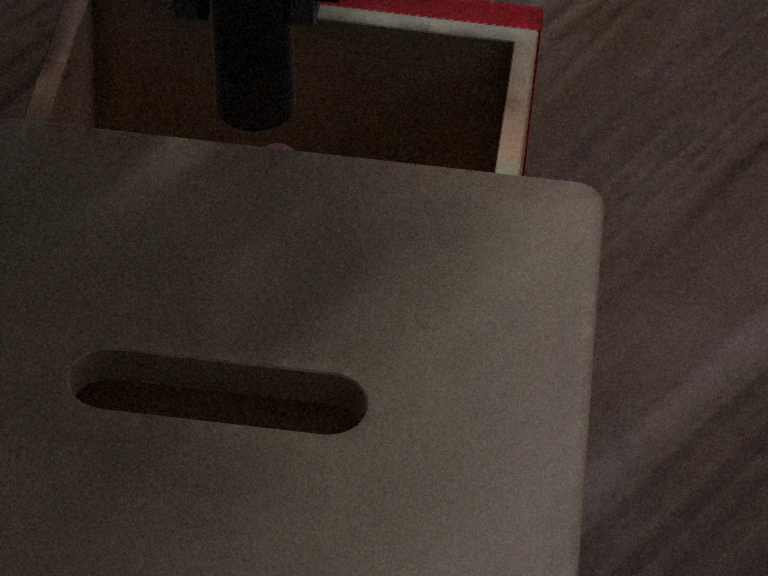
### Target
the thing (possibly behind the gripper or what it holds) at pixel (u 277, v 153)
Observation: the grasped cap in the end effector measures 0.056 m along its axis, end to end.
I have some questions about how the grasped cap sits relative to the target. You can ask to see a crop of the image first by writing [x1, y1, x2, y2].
[110, 0, 370, 260]
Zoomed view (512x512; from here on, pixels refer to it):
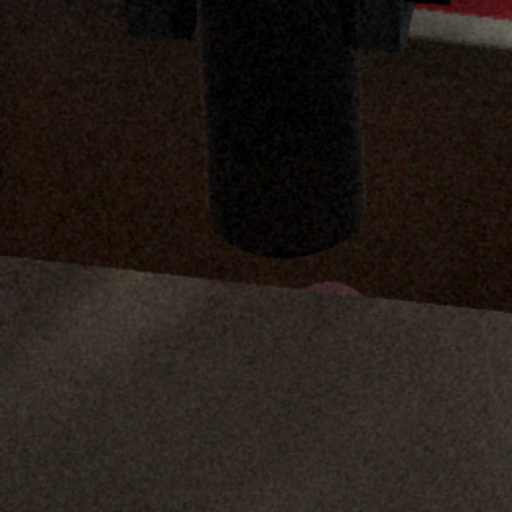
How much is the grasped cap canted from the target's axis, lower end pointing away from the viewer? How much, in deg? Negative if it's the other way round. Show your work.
Lower end at (286, 206)
30 mm back along its center line: (276, 6)
If it were straight, that would be at (292, 6)
The difference has a component of 0.1 px away from the viewer
At about 5.58 px/mm, that's 0.1 / 5.58 = 0.0 mm
Its top leans asin(0.0 / 30) = 0° that way
So: 0
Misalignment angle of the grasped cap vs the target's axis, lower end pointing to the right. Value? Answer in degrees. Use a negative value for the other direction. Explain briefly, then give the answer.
Lower end at (286, 206)
30 mm back along its center line: (276, 6)
If it were straight, that would be at (292, 6)
The difference has a component of 15.9 px to the left
At about 8.83 px/mm, that's 15.9 / 8.83 = 1.8 mm
Its top leans asin(1.8 / 30) = 3° that way, so its lower end points to the right
So: 3
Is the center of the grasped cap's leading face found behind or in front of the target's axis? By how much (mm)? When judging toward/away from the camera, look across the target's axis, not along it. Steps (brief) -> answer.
Lower end at (286, 206), target at (329, 303)
Gap along the axis ≈ 15.2 mm
Pushed straight on, it lands at (284, 302)
Its miss has a component of 1.1 px toward the viewer
Scale that way ≈ 5.62 px/mm
Offset = 1.1 / 5.62 = 0.2 mm
So: 0.2 mm in front
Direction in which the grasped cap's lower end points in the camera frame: [0.00, 0.71, 0.71]
